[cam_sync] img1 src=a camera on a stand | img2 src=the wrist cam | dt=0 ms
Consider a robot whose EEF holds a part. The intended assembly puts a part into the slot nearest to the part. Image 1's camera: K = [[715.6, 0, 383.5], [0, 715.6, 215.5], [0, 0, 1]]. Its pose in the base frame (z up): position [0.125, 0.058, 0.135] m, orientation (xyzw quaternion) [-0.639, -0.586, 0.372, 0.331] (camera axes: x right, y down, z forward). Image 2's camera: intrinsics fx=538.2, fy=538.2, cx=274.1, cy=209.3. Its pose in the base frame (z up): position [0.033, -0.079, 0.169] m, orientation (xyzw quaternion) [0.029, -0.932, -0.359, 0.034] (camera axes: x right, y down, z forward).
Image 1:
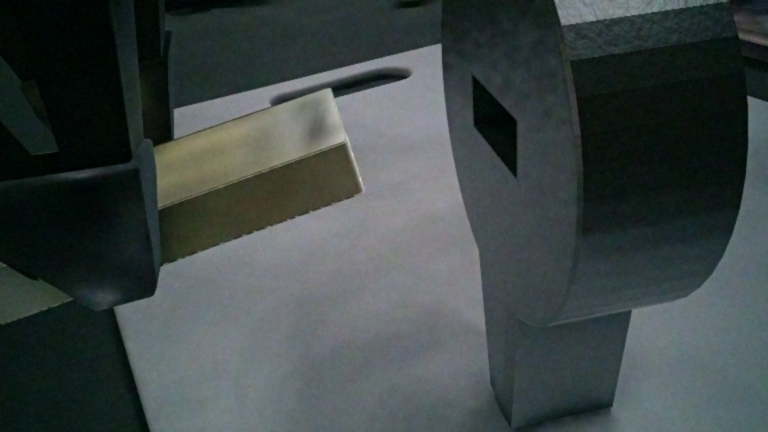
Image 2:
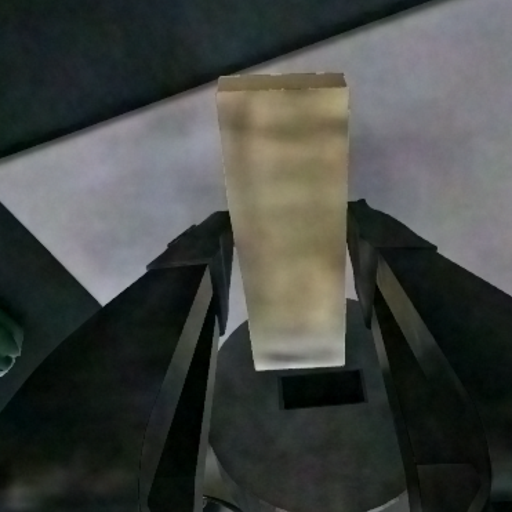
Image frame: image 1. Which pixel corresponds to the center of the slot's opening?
(493, 123)
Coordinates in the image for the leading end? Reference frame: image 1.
(347, 136)
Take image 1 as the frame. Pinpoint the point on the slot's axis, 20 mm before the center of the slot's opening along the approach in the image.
(388, 140)
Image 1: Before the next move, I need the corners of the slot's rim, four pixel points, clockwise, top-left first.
(472, 74), (516, 120), (516, 179), (473, 125)
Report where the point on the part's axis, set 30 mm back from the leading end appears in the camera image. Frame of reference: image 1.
(181, 193)
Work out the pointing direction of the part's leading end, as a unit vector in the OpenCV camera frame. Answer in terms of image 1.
[0.94, -0.33, 0.00]
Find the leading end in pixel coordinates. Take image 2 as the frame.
(299, 355)
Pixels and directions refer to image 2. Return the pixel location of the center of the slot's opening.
(321, 389)
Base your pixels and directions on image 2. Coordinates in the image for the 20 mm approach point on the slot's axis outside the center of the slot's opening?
(321, 354)
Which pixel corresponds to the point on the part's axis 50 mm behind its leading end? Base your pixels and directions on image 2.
(290, 201)
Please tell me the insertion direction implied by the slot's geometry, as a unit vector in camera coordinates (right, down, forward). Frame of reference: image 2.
[0.07, 0.74, 0.67]
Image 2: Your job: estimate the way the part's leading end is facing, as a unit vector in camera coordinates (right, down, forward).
[0.07, 0.86, 0.51]
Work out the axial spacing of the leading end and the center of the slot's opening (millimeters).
28.1 mm
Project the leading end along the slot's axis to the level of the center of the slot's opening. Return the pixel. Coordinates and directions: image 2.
(302, 405)
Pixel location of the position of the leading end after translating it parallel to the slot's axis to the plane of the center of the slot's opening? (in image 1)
(504, 111)
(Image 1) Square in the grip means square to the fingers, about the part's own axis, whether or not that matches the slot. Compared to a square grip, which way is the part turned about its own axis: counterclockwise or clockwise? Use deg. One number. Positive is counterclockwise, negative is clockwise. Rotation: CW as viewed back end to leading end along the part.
0
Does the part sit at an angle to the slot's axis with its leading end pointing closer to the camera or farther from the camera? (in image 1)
Closer
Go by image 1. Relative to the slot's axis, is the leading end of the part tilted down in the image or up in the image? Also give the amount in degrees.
Up, 10°
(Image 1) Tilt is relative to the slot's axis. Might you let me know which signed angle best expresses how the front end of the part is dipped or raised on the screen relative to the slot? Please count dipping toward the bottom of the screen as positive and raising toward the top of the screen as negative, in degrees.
-10°
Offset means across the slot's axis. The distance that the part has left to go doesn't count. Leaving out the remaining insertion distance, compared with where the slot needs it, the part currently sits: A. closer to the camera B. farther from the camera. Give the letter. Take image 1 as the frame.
A
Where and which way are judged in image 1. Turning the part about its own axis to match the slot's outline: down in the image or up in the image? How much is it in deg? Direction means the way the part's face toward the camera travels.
Up, 2°
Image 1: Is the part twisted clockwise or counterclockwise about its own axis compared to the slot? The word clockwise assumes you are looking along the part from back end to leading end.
Clockwise
